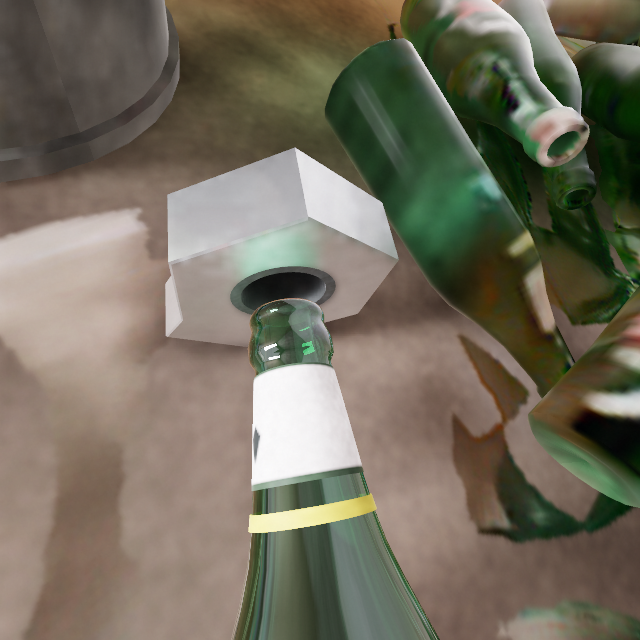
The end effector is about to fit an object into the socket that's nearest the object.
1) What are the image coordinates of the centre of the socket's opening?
[284, 294]
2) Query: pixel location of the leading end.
[286, 314]
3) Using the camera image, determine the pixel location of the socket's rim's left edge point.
[241, 300]
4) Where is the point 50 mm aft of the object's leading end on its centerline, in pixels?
[305, 460]
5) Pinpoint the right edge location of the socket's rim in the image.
[326, 288]
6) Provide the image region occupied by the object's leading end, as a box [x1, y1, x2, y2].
[249, 296, 321, 328]
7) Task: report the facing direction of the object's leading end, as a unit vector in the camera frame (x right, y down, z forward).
[-0.16, -0.90, 0.40]
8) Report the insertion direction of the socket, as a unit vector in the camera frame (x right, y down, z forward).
[-0.17, -0.91, 0.38]
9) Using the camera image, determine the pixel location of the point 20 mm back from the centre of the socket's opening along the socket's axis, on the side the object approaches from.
[291, 346]
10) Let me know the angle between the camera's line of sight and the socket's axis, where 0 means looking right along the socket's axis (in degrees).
63°
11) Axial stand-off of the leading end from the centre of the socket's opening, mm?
6.5 mm
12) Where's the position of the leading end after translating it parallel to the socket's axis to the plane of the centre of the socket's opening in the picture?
[283, 298]
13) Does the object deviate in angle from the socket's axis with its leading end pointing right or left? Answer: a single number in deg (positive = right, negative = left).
+1
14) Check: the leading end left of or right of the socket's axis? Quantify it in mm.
Left, 0.2 mm
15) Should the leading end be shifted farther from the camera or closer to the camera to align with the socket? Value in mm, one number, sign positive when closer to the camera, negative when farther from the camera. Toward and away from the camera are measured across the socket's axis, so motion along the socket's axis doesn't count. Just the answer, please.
+2.8
